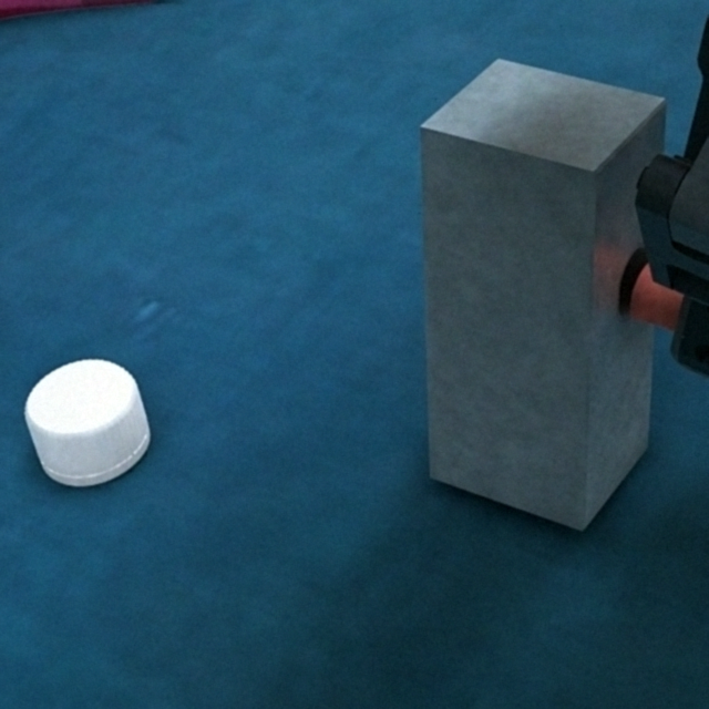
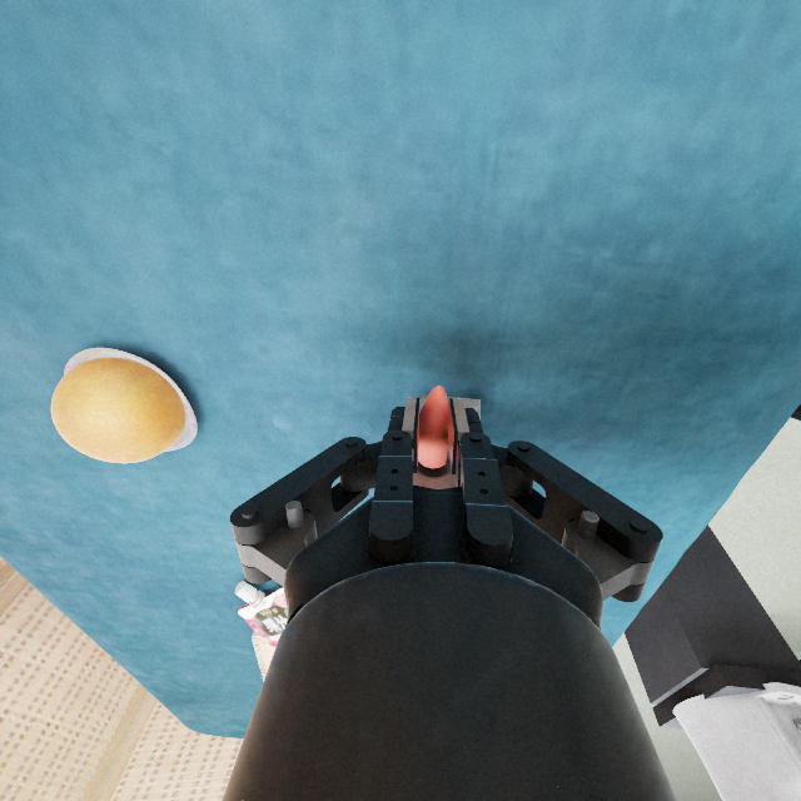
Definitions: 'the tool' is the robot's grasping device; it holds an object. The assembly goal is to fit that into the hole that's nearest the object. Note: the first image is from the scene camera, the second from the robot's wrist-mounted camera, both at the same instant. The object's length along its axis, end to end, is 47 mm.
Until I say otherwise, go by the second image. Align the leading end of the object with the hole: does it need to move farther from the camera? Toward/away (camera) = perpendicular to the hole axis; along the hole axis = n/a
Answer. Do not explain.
no
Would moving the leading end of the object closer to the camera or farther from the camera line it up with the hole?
closer
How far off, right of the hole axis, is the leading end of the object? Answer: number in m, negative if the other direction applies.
0.0000
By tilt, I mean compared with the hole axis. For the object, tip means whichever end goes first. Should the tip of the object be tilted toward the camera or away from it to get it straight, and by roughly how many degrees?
Away from the camera, 3°
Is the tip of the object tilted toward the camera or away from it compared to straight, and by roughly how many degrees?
Toward the camera, 3°
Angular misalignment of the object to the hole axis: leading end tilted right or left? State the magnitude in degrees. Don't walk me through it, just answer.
1 deg left
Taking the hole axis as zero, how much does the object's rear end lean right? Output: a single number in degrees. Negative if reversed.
1
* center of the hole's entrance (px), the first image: x=634, y=281
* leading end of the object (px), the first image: x=643, y=290
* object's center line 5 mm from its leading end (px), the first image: x=661, y=296
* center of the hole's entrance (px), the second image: x=432, y=464
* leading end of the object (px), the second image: x=432, y=458
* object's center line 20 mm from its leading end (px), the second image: x=434, y=429
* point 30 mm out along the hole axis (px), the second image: x=433, y=422
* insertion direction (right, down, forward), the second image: [0.03, 0.80, 0.60]
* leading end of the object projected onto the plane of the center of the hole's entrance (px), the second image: x=432, y=461
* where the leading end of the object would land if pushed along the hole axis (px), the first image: x=634, y=287
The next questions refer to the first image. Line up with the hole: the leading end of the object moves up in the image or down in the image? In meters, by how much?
0.0015 m up
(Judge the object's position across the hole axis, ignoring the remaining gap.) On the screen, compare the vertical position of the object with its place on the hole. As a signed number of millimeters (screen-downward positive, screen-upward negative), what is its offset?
+1.5 mm
